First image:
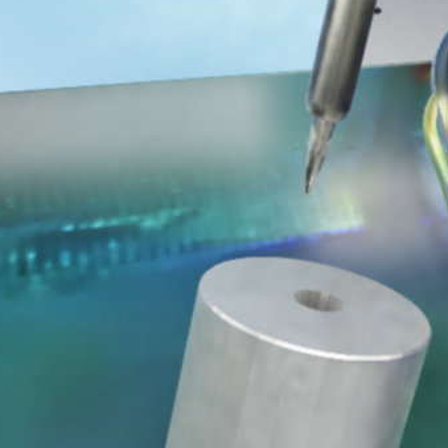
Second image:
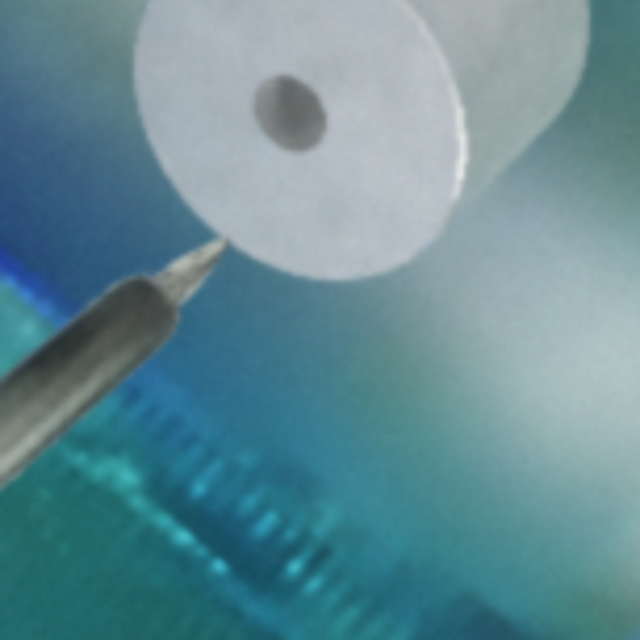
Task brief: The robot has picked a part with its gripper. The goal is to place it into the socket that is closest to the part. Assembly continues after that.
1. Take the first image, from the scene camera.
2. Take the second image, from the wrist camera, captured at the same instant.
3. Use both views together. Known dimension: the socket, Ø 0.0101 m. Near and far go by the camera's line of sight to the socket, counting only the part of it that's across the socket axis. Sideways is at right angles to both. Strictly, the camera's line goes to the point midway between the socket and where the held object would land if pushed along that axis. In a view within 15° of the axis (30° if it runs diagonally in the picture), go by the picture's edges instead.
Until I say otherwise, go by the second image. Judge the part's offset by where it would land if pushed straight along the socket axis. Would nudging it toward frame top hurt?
No
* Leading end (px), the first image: [307, 193]
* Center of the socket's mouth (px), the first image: [318, 300]
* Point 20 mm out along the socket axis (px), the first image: [343, 203]
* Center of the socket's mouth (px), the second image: [289, 114]
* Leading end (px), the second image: [226, 240]
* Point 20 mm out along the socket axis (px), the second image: [201, 185]
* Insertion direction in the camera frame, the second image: [0.55, -0.47, 0.69]
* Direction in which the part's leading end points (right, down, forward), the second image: [0.57, -0.48, 0.67]
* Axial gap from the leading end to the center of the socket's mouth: 20.3 mm
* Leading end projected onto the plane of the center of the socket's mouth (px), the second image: [313, 165]
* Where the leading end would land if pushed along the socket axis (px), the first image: [284, 292]
